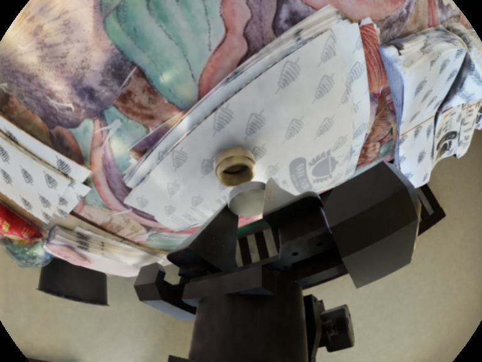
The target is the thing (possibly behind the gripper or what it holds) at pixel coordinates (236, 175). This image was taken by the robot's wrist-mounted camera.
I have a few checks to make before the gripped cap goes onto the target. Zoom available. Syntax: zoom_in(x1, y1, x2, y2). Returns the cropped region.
zoom_in(200, 140, 310, 250)
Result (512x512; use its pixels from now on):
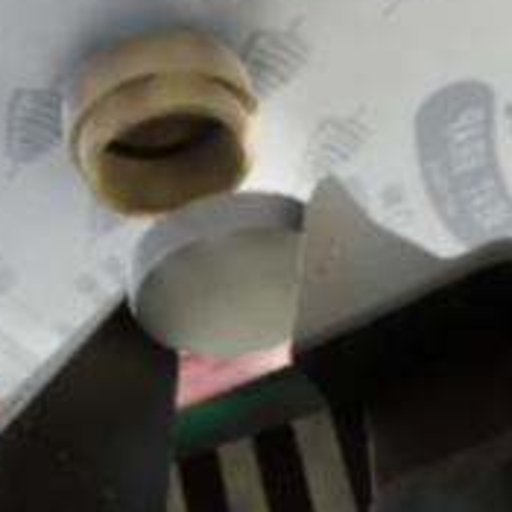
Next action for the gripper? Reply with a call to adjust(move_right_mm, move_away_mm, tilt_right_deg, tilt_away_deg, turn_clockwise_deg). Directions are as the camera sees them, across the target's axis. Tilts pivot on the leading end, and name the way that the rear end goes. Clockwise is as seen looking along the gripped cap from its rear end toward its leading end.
adjust(-7.5, -6.2, 2, 6, 0)
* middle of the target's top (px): (170, 166)
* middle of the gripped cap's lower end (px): (233, 262)
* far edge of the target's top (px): (183, 216)
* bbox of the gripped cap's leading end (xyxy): [127, 188, 337, 323]
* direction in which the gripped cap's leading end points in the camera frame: [-0.12, -0.72, 0.68]
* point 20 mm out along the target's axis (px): (188, 251)
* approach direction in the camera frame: [-0.18, -0.78, 0.61]
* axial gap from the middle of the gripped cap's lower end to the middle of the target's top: 21 mm
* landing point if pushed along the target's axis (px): (212, 177)
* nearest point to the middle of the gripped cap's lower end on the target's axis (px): (189, 253)
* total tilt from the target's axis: 6°
